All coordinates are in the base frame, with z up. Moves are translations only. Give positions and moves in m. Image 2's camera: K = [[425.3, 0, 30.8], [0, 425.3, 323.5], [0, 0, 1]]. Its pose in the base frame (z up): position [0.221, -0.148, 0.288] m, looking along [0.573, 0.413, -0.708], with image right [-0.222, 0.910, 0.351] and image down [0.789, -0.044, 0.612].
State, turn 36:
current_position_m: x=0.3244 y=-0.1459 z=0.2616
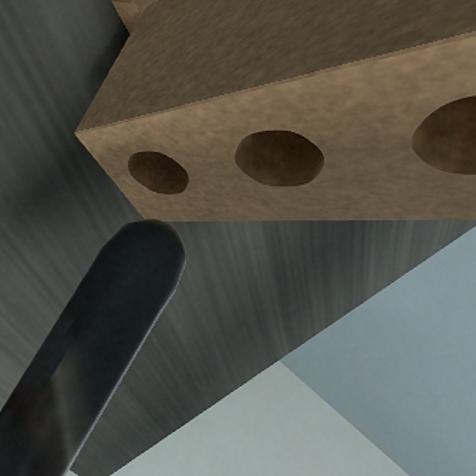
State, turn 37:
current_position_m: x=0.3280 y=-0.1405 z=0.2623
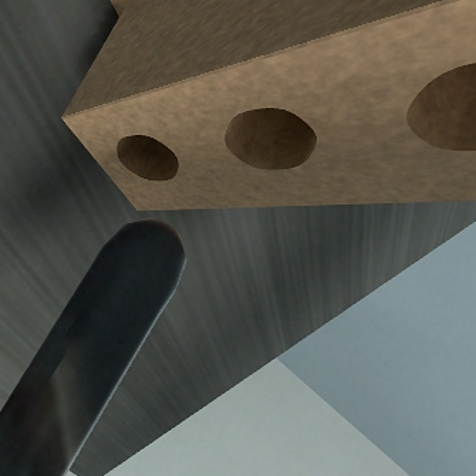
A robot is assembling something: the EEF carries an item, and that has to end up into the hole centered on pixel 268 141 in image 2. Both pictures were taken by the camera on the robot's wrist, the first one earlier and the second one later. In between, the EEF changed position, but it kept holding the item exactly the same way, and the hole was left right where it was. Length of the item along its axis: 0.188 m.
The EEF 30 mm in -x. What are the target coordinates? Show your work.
Now at x=0.3280 y=-0.1405 z=0.2623
Move by x=-0.0300 y=0.0000 z=0.0000
x: 0.3280 - 0.0300 = 0.2980
y: -0.1405 + 0.0000 = -0.1405
z: 0.2623 + 0.0000 = 0.2623
So: x=0.2980 y=-0.1405 z=0.2623
